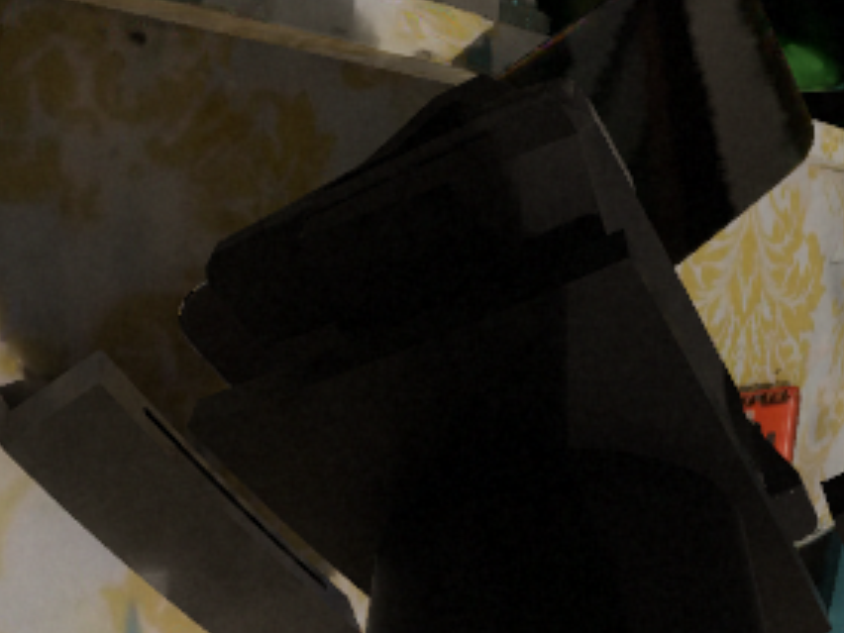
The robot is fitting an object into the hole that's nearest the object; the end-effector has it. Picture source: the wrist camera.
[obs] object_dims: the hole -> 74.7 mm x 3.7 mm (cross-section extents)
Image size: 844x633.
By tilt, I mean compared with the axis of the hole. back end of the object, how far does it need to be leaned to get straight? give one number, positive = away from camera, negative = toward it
+4°

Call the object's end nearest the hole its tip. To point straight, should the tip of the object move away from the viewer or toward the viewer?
toward

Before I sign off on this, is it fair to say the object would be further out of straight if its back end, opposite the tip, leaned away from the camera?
No

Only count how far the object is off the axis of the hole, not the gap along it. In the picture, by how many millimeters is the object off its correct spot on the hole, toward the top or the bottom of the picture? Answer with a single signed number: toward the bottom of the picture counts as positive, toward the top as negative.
-17.2 mm

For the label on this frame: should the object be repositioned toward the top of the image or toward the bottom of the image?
Bottom
